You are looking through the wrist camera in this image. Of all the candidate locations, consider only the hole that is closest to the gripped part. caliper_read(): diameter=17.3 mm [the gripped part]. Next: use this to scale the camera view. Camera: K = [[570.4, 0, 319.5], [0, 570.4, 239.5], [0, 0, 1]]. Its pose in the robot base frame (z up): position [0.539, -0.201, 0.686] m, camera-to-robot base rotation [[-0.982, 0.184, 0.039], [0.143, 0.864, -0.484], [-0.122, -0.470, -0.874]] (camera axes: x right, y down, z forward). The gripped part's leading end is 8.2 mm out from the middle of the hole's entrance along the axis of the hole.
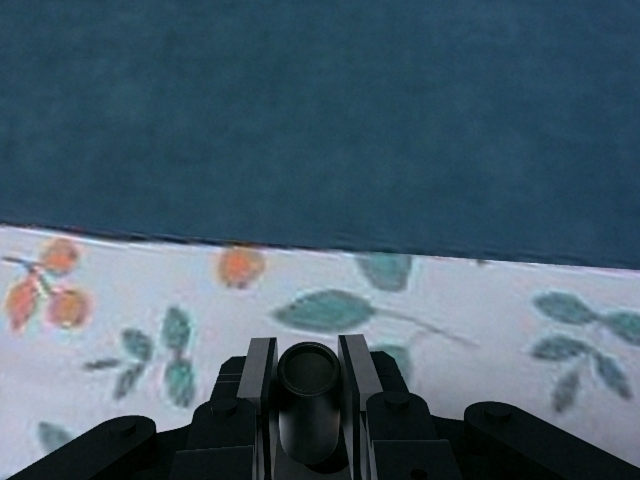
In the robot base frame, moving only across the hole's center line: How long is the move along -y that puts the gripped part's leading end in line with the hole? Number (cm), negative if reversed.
0.08
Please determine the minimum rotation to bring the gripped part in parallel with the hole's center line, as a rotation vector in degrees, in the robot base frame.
[8, -2, 1]
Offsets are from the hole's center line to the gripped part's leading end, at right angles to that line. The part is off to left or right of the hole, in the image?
Left
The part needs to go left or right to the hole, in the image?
Right
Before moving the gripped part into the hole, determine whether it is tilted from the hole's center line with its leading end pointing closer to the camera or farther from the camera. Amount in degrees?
Farther, 8 deg
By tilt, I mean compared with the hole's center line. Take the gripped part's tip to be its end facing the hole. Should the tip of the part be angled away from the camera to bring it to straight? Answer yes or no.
no
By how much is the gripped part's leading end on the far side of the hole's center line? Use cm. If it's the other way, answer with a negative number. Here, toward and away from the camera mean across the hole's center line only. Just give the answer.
-0.19
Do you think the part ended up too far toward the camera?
Yes
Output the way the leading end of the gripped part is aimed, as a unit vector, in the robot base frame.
[0.16, 0.24, -0.96]
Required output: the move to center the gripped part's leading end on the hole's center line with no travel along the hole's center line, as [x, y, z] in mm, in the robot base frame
[-5.2, -0.8, -1.4]
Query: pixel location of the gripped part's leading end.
(309, 436)
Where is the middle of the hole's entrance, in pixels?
(325, 446)
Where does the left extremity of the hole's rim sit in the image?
(297, 445)
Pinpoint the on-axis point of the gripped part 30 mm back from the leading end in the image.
(309, 386)
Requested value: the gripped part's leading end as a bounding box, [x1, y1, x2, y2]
[280, 409, 338, 465]
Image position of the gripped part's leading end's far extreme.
(310, 409)
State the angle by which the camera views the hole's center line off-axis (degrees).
32 deg
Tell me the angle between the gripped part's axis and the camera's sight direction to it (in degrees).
24 deg
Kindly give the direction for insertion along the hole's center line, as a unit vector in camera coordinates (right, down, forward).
[-0.02, 0.78, 0.62]
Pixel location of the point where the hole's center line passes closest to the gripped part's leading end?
(326, 431)
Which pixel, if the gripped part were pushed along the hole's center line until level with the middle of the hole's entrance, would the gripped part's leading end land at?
(309, 451)
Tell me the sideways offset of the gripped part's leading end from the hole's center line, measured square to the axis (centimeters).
0.55 cm
